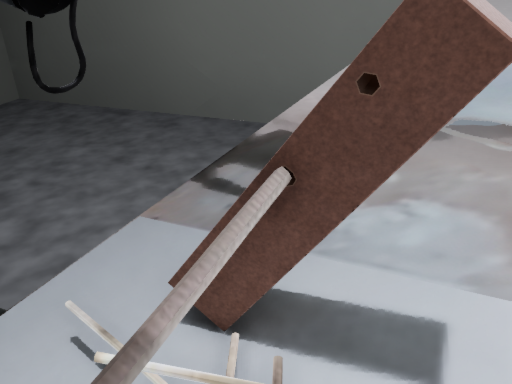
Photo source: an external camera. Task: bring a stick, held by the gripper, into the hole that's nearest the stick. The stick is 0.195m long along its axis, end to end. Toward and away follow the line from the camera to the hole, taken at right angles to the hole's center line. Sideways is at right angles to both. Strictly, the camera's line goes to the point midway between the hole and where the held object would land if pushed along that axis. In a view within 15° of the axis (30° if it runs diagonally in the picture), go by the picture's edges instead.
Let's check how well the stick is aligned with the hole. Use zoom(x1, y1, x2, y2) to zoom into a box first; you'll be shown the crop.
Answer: zoom(230, 120, 330, 220)
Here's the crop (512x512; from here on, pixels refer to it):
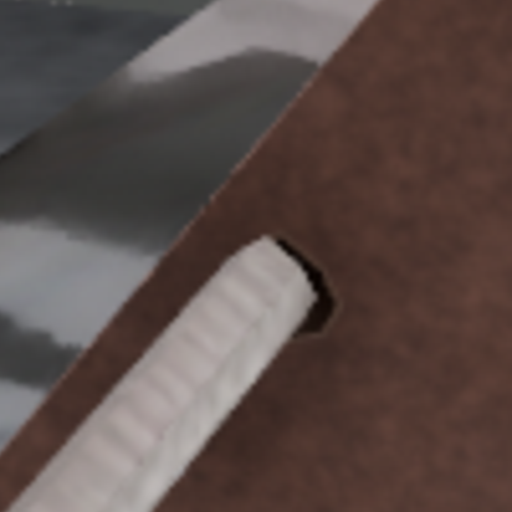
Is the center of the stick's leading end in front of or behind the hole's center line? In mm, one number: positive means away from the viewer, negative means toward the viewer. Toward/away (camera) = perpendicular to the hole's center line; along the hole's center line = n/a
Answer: -2.9
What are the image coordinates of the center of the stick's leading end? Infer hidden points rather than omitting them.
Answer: [266, 289]
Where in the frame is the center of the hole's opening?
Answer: [281, 296]
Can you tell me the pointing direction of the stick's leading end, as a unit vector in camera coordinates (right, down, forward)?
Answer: [0.38, -0.42, 0.82]
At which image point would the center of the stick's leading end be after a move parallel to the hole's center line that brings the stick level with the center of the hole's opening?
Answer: [291, 259]
